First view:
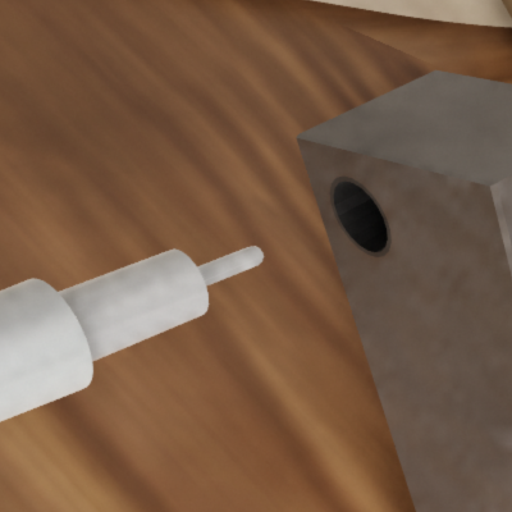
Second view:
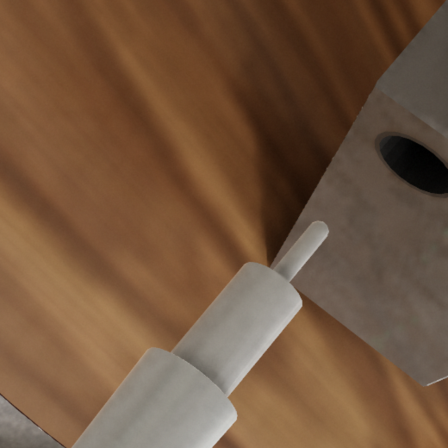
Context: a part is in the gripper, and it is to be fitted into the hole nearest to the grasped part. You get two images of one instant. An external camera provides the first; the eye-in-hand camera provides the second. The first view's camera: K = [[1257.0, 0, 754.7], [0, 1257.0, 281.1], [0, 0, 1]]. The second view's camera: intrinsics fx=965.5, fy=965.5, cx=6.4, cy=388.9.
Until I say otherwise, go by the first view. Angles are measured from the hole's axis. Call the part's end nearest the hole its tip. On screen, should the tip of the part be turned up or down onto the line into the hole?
up
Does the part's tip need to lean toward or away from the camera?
It needs to lean toward the camera.
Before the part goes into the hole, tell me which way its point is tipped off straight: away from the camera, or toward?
Away
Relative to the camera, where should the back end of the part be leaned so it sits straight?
Away from the camera
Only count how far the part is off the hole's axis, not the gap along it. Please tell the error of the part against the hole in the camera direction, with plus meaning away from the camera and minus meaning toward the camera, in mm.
+3 mm
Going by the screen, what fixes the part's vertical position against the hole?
Bring it lower
